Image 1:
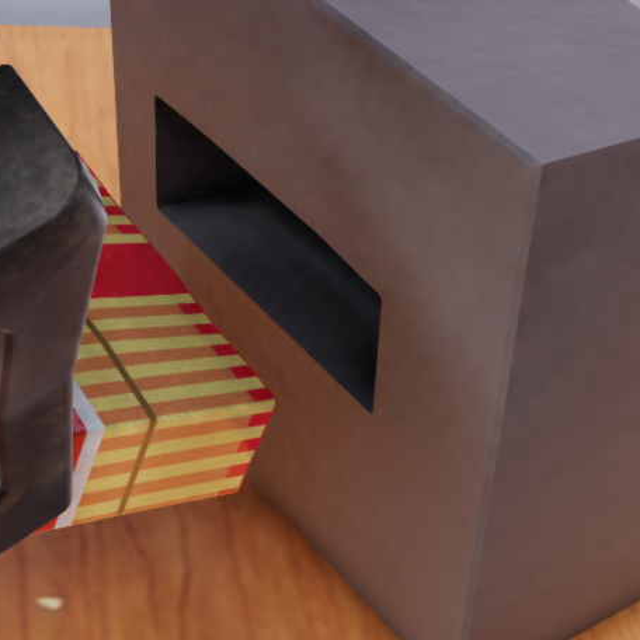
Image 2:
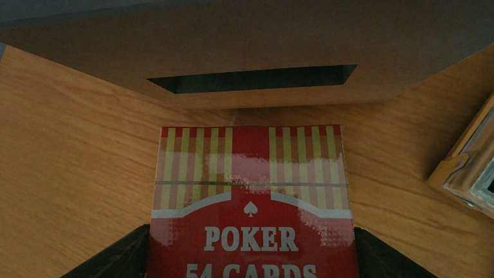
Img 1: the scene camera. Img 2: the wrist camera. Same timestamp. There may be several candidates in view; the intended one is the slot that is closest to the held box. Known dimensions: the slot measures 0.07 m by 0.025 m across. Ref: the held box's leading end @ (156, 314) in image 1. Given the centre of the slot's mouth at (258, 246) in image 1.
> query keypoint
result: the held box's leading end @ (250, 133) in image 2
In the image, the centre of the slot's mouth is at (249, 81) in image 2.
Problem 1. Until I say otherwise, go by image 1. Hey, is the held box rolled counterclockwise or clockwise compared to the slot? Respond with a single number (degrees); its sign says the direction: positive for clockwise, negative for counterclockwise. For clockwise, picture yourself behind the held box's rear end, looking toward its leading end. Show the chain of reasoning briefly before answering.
Across its leading end, its midline runs from (139, 360) to (174, 265)
Matched to the slot, that would run from (144, 365) to (169, 260)
So it's rolled about 9° clockwise
Answer: 9
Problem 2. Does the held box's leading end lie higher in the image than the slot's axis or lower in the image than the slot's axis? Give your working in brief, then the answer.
Leading end at (156, 314), slot at (258, 246)
Gap along the axis ≈ 18.2 mm
Pushed straight in, it lands at (253, 285)
Its miss has a component of 36.7 px toward the bottom of the picture
Scale that way ≈ 5.89 px/mm
Offset = 36.7 / 5.89 = 6.2 mm
Answer: Lower
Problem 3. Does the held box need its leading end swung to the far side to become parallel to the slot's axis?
No
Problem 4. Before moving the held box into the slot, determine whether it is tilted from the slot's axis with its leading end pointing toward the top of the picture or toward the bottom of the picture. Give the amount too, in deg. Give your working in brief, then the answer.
Leading end at (156, 314)
10 mm back along its center line: (101, 319)
If it were straight, that would be at (99, 330)
The difference has a component of 11.0 px toward the top of the picture
At about 6.27 px/mm, that's 11.0 / 6.27 = 1.8 mm
Its rear end leans asin(1.8 / 10) = 10° that way, so its leading end points toward the bottom of the picture
Answer: 10 degrees down
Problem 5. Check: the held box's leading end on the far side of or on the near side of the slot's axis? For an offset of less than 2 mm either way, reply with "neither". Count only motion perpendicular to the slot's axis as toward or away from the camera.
Far side
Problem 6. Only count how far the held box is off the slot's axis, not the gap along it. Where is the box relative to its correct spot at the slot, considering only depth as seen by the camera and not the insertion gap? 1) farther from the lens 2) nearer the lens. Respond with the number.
1
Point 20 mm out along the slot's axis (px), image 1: (149, 276)
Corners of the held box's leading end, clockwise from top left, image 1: (77, 145), (282, 399), (240, 492), (47, 240)
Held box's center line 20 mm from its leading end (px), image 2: (250, 183)
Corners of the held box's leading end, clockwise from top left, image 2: (159, 125), (342, 122), (326, 140), (176, 141)
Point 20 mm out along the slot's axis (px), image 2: (249, 136)
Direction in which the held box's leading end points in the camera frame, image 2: [0.00, -0.95, 0.30]
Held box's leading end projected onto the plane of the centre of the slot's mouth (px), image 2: (249, 87)
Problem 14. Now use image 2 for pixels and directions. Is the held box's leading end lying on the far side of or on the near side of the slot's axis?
Far side
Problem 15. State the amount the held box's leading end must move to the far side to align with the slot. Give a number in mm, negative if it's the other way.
-9.2
